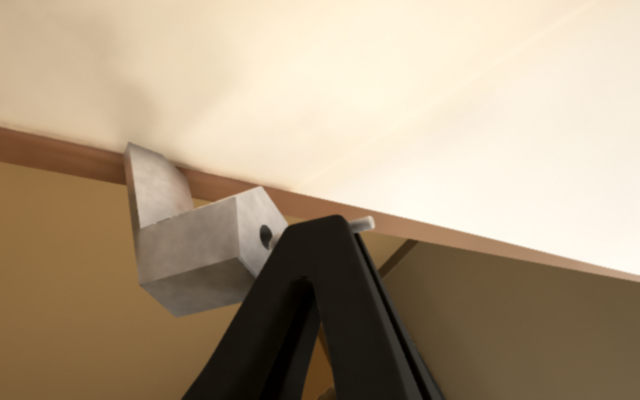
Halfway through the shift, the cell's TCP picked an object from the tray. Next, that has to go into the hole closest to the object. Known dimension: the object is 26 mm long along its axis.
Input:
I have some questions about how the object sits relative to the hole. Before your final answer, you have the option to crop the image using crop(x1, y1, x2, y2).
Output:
crop(170, 130, 380, 340)
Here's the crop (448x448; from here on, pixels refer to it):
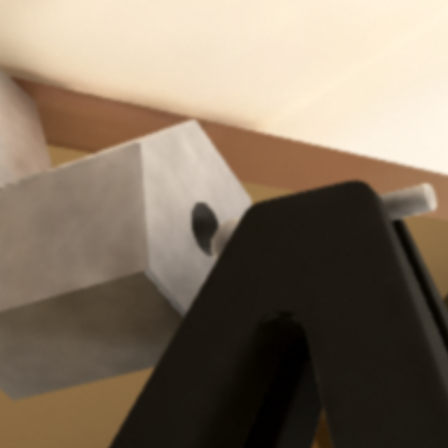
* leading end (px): (219, 248)
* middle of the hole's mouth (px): (206, 229)
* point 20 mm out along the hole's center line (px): (361, 183)
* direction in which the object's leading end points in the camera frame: [-0.86, 0.24, 0.44]
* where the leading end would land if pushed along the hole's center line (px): (195, 255)
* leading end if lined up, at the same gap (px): (229, 222)
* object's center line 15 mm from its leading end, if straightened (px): (340, 214)

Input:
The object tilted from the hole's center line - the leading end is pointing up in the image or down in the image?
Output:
up

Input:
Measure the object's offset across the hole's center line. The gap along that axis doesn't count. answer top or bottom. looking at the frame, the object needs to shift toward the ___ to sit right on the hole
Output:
top

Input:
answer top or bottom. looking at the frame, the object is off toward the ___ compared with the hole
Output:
bottom

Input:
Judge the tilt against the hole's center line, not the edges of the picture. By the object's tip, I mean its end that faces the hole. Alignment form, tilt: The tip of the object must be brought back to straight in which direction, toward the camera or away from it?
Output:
The tip must be brought back 6° toward the camera.

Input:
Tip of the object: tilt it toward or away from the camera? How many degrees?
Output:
Toward, 6°

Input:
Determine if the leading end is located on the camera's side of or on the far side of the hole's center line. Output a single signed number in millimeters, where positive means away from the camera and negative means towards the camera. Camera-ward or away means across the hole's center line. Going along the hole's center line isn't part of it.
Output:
-4.2

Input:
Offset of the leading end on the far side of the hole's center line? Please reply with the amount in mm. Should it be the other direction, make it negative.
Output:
-4.2
